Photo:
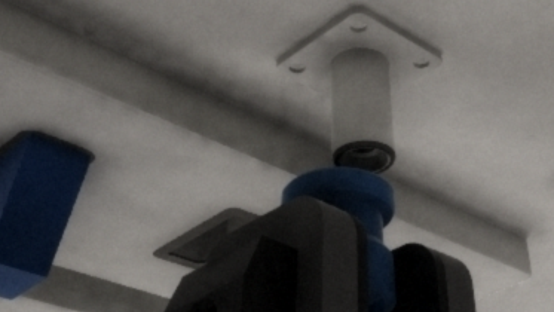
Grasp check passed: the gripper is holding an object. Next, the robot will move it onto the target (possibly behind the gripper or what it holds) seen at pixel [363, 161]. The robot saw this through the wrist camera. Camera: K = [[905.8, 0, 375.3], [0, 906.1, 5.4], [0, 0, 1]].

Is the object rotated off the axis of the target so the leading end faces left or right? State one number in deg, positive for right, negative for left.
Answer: 0

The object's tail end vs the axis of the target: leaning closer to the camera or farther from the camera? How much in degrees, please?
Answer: 0 degrees

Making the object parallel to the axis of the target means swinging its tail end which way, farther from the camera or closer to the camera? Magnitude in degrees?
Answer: 0 degrees

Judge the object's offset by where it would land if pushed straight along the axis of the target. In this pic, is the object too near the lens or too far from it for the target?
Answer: Too far

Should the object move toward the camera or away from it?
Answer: toward

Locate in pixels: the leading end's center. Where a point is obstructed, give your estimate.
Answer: (337, 192)

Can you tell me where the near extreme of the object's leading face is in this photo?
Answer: (336, 164)

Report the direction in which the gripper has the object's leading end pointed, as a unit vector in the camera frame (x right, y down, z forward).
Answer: [-0.04, -0.77, 0.64]

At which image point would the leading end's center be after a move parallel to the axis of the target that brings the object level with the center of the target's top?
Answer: (337, 167)
